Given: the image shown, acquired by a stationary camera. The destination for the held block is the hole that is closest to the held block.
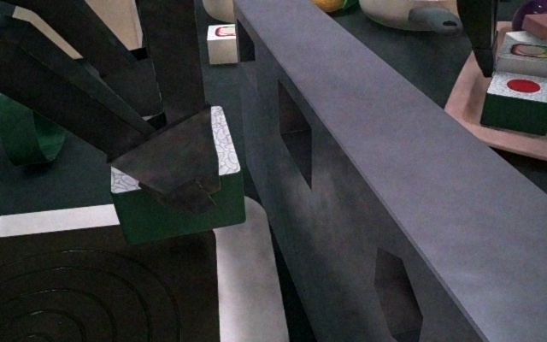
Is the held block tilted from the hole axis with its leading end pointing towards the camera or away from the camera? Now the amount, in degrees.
Towards, 1.1°
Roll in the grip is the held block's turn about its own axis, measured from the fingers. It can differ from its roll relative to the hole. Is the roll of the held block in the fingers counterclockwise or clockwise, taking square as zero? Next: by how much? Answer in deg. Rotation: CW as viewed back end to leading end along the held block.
Clockwise, 8.5°
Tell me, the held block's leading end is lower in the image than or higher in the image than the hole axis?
Lower
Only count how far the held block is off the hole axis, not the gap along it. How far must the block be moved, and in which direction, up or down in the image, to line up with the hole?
6.4 mm up
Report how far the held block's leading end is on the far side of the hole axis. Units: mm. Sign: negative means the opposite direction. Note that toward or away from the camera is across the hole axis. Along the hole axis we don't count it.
2.4
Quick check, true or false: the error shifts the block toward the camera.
False
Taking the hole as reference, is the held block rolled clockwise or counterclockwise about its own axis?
Clockwise
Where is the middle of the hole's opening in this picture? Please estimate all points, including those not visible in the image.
(293, 131)
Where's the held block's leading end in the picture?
(234, 161)
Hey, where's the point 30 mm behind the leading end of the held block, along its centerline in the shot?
(139, 177)
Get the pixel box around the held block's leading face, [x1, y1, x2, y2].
[222, 104, 247, 223]
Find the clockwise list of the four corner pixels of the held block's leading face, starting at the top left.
(222, 104), (243, 172), (247, 223), (227, 153)
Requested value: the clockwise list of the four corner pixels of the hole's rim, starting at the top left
(277, 76), (311, 126), (311, 192), (279, 135)
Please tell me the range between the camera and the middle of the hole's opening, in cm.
16.3 cm
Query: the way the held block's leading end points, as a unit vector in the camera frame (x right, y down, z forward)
[0.97, -0.17, 0.17]
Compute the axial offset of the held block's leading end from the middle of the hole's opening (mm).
20.5 mm
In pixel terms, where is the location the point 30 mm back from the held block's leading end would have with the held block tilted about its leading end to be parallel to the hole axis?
(139, 177)
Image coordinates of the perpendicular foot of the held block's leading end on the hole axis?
(231, 141)
